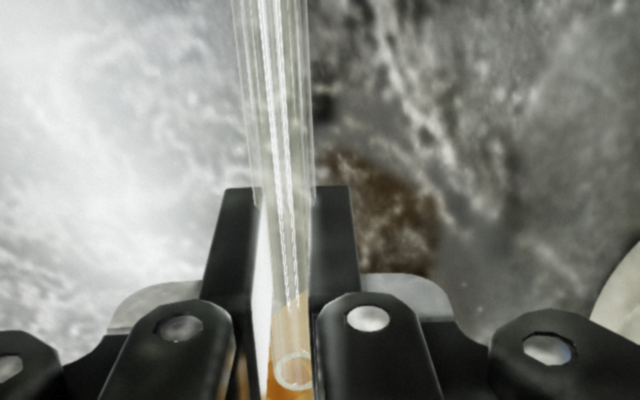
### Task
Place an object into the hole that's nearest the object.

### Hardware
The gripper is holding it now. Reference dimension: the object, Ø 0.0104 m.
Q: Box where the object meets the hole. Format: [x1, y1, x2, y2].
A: [200, 220, 380, 400]
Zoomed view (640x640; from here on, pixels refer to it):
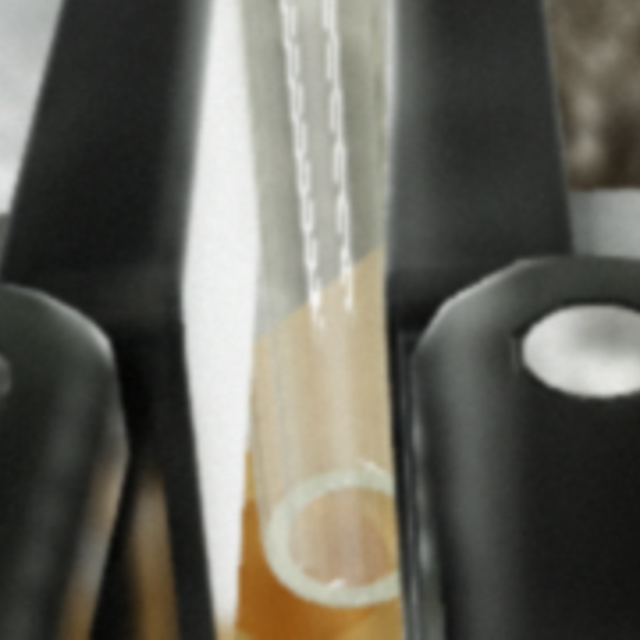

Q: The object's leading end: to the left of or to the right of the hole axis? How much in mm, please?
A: 3.3 mm right

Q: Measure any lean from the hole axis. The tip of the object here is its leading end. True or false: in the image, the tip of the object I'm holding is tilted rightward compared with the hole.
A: True

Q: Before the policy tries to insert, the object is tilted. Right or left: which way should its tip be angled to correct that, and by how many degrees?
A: Left, 5 degrees
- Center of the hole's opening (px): [295, 565]
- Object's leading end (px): [351, 538]
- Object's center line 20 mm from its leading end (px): [331, 289]
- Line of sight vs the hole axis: 40°
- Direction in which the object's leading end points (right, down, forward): [0.03, 0.82, 0.57]
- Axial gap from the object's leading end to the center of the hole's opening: 2.2 mm
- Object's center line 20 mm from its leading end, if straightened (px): [363, 287]
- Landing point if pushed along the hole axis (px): [350, 563]
